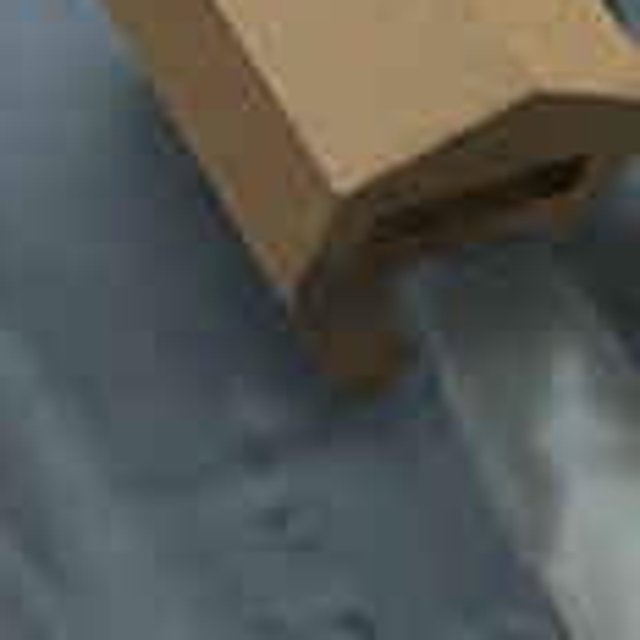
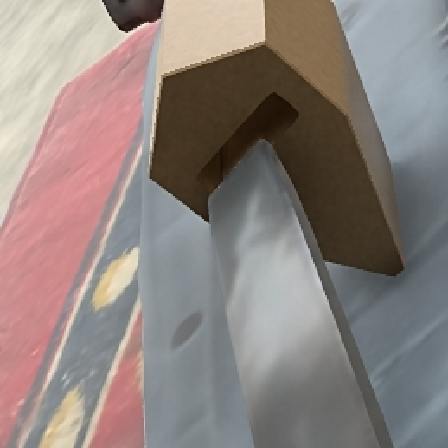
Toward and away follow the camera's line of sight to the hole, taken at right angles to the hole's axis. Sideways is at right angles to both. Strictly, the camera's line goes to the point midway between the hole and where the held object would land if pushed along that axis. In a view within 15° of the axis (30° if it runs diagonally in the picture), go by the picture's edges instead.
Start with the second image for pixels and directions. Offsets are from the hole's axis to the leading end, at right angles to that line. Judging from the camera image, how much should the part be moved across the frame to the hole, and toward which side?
1.4 mm toward the right
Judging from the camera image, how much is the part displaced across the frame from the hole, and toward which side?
1.4 mm toward the left
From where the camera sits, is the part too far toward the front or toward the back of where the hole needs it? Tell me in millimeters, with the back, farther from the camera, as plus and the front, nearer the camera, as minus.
+2.6 mm
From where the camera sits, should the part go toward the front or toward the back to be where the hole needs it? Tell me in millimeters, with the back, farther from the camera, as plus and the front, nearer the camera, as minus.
-2.6 mm
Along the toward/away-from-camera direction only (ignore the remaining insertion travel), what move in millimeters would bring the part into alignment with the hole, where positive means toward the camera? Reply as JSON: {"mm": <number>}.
{"mm": 2.6}
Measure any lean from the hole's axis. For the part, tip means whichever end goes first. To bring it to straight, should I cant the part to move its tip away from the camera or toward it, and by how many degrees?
Tip away from the camera, 5.8°
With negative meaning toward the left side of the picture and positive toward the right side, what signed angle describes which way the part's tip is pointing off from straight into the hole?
-9.2°
